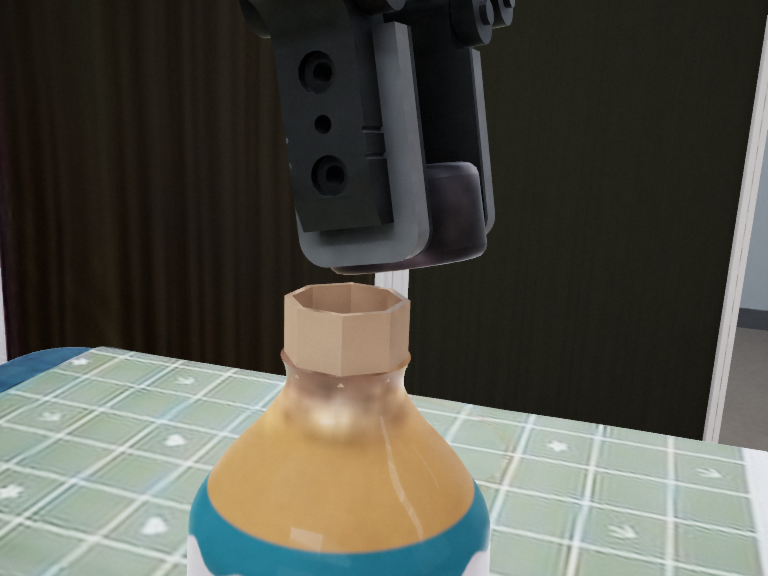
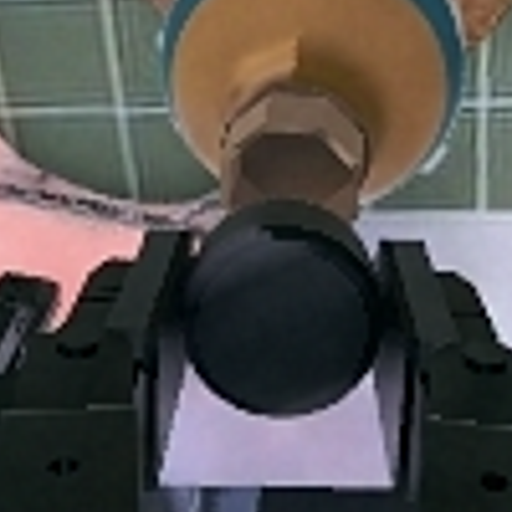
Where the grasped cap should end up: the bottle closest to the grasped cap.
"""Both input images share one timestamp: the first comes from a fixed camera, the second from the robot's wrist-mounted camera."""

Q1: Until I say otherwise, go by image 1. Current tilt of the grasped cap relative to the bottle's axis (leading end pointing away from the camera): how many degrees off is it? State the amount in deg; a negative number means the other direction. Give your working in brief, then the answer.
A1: Leading end at (409, 264)
10 mm back along its center line: (402, 212)
If it were straight, that would be at (411, 212)
The difference has a component of 1.7 px farther from the camera
At about 0.95 px/mm, that's 1.7 / 0.95 = 1.8 mm
Its tail end leans asin(1.8 / 10) = 10° that way, so its leading end points closer to the camera
So: -10

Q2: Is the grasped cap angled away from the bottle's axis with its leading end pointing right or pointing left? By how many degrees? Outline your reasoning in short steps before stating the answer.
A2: Leading end at (409, 264)
10 mm back along its center line: (402, 212)
If it were straight, that would be at (411, 212)
The difference has a component of 9.5 px left
At about 5.36 px/mm, that's 9.5 / 5.36 = 1.8 mm
Its tail end leans asin(1.8 / 10) = 10° that way, so its leading end points right
So: right, 10 deg

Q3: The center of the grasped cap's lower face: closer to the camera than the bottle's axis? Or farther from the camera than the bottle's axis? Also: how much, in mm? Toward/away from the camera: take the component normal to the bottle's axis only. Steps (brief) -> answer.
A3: Image 1: leading end at (409, 264), bottle at (347, 297)
Image 2: leading end at (282, 283), bottle at (289, 188)
Let g be the gap along the axis, d the offset away from image 1's camera, and s the offset to the right in image 1
s ≈ 11.7 mm
In image 1 it looks 6.6 mm out along the axis: 0.96 g + 0.27 d - 0.01 s = 6.6
In image 2 it looks 1.8 mm across the axis (right is positive): 0.86 d + 0.52 s = 1.8
Solving: g = 8.4 mm, d = -5.0 mm
So: closer, 5.0 mm
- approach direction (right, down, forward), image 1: [-0.04, 0.96, 0.26]
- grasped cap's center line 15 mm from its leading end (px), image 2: (282, 322)
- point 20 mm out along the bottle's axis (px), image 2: (276, 257)
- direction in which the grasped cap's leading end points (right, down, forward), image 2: [-0.02, -0.20, 0.98]
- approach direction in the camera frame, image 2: [0.08, -0.42, 0.90]
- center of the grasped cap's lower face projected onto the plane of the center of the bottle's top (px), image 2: (287, 254)
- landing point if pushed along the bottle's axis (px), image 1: (407, 307)

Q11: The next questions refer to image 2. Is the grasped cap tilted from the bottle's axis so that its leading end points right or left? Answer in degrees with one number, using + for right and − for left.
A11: -3
